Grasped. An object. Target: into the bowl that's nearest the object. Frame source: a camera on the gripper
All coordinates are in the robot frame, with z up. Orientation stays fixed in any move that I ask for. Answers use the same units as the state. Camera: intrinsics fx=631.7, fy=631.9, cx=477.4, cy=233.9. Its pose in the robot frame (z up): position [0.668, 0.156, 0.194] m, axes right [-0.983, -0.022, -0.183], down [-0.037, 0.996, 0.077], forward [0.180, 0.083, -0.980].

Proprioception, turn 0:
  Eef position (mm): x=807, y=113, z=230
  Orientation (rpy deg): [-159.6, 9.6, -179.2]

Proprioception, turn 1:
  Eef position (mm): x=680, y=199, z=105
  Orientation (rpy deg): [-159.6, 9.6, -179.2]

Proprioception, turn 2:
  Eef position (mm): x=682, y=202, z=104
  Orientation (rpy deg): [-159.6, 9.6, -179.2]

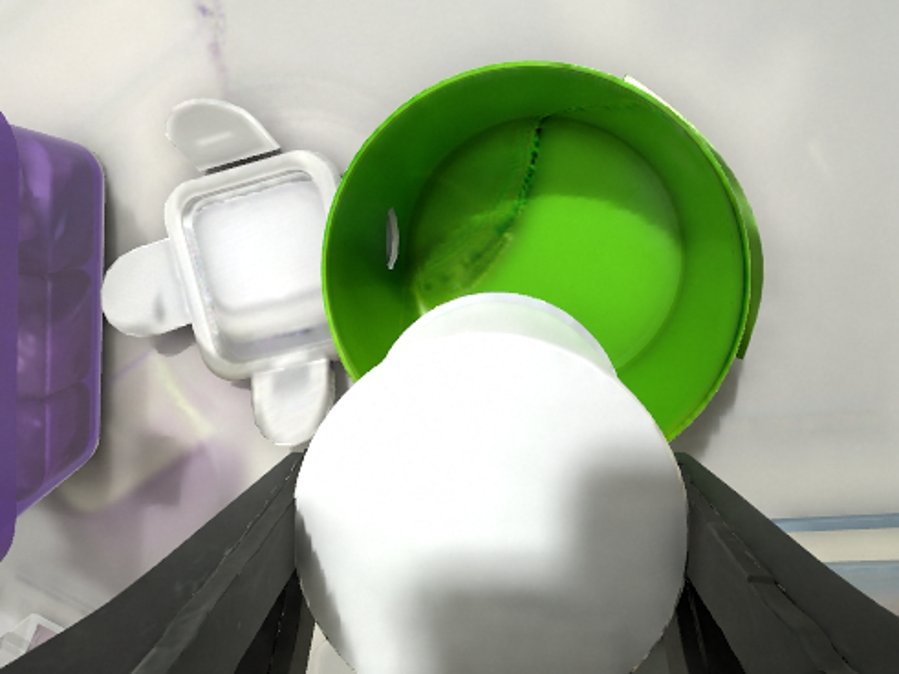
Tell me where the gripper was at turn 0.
x=807, y=113, z=230

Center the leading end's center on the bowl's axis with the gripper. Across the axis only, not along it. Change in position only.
x=-2, y=-23, z=0

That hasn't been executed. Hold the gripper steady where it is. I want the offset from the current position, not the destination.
x=0, y=0, z=0
